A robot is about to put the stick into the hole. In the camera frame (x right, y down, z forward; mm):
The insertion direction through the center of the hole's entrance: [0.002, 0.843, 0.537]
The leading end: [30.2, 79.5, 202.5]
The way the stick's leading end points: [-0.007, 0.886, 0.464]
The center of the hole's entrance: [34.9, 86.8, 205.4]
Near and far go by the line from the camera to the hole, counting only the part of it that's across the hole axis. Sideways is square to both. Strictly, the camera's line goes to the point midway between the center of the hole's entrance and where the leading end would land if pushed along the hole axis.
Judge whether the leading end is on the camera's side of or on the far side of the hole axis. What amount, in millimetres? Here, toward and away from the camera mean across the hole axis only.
0 mm
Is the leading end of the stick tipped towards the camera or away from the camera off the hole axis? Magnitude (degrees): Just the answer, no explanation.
towards, 5°
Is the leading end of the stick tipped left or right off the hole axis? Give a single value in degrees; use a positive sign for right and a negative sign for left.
+1
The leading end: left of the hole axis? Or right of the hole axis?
left
